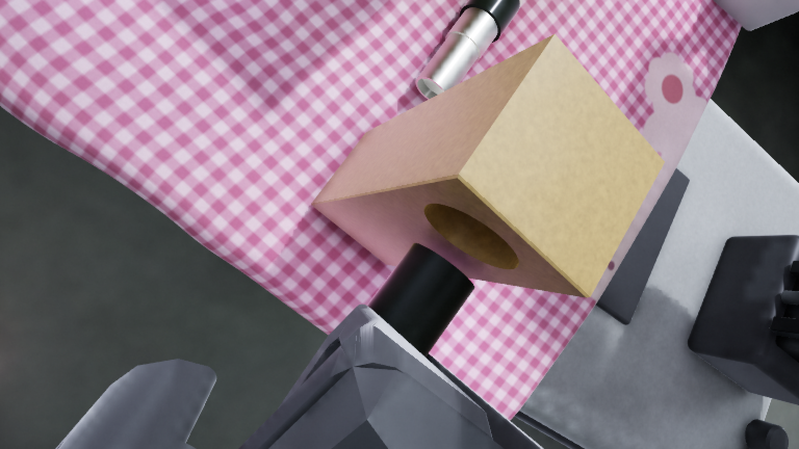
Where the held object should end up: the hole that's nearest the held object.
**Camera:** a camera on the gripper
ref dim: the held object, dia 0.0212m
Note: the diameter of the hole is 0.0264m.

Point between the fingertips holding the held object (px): (380, 345)
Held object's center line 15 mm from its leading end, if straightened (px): (414, 310)
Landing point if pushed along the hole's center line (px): (451, 253)
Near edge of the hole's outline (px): (480, 221)

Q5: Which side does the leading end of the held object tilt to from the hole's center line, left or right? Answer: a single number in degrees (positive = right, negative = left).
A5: +3

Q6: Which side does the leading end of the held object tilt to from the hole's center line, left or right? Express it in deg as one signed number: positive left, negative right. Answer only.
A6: -3
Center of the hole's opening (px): (469, 237)

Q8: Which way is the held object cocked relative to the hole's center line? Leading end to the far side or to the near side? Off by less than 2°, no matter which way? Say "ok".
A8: Near side

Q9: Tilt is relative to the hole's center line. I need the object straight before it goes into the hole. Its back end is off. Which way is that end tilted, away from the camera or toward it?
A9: Away from the camera.
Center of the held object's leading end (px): (443, 266)
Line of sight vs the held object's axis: 81°
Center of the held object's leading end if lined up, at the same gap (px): (460, 251)
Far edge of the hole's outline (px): (461, 250)

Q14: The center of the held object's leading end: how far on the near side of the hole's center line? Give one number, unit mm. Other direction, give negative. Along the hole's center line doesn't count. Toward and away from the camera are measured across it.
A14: -21.3

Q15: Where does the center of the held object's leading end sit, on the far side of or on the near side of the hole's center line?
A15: Far side
